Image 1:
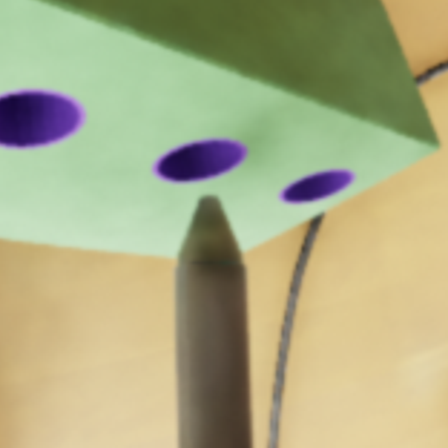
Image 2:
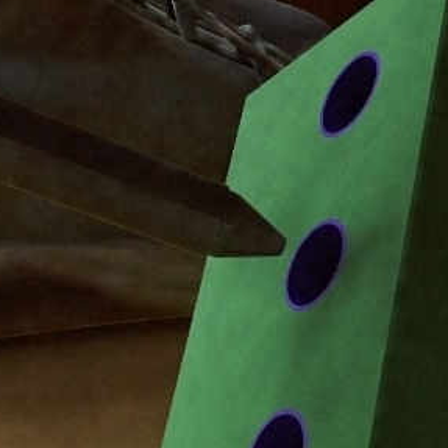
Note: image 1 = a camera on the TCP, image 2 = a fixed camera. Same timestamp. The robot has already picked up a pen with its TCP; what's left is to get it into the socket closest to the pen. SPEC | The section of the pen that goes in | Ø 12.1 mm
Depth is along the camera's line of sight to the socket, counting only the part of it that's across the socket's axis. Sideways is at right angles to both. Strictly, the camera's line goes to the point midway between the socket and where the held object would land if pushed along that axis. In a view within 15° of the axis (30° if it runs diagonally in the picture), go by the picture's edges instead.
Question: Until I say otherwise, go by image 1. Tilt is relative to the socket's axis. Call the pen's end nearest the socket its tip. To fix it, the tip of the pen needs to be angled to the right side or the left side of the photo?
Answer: It needs to be angled to the left side.
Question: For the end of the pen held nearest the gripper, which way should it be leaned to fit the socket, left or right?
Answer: right
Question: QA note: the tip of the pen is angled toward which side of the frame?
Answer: Right
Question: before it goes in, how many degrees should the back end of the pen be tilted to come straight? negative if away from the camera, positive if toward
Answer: +9°
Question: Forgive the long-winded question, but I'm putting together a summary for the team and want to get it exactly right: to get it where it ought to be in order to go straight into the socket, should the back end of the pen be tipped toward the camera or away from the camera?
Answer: Toward
